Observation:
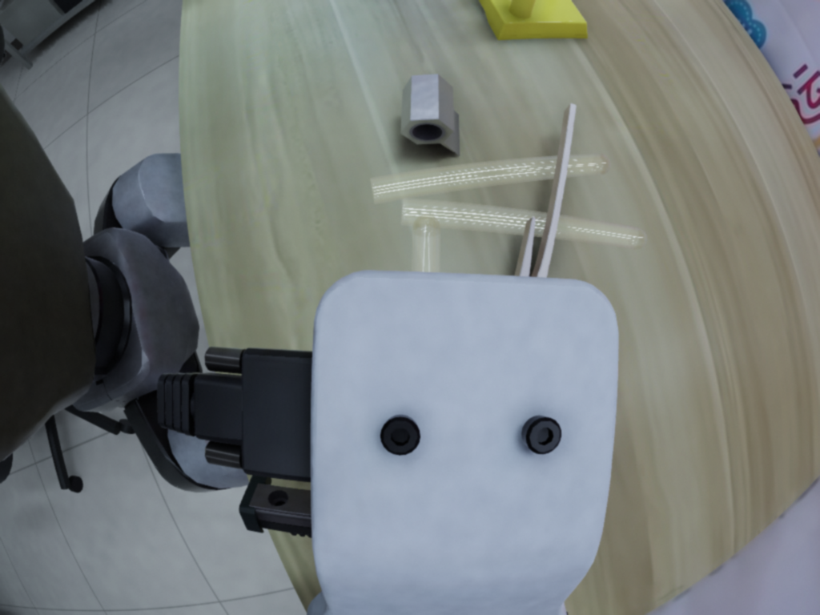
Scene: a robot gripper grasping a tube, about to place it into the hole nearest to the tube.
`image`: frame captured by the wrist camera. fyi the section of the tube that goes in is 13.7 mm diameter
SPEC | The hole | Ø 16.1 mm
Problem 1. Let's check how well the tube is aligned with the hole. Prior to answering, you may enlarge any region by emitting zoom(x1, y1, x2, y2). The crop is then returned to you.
zoom(320, 100, 510, 290)
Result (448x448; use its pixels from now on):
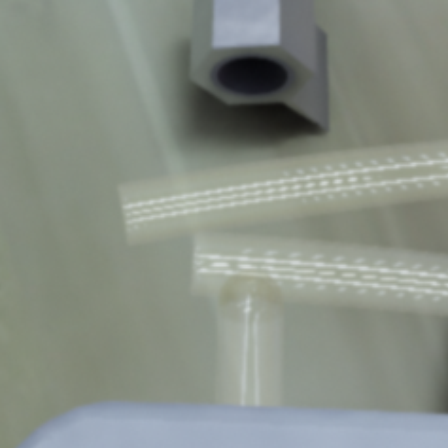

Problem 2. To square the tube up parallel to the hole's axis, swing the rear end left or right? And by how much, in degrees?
0.5° left

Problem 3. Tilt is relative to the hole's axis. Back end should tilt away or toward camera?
away

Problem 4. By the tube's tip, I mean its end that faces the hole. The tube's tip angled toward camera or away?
away

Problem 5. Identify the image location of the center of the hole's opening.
[252, 76]

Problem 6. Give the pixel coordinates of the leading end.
[251, 273]

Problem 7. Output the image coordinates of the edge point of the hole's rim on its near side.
[252, 57]

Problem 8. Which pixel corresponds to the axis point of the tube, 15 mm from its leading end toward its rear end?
[250, 338]

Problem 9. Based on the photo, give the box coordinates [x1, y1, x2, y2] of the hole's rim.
[217, 57, 287, 94]

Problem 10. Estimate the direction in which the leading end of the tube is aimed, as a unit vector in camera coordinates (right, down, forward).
[0.02, -0.97, 0.22]

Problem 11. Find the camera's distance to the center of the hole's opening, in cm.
21.8 cm

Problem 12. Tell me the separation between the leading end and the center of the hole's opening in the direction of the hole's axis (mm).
48.3

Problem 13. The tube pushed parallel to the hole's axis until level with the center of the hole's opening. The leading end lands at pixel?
[253, 81]

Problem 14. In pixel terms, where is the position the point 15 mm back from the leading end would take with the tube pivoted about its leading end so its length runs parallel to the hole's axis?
[249, 340]
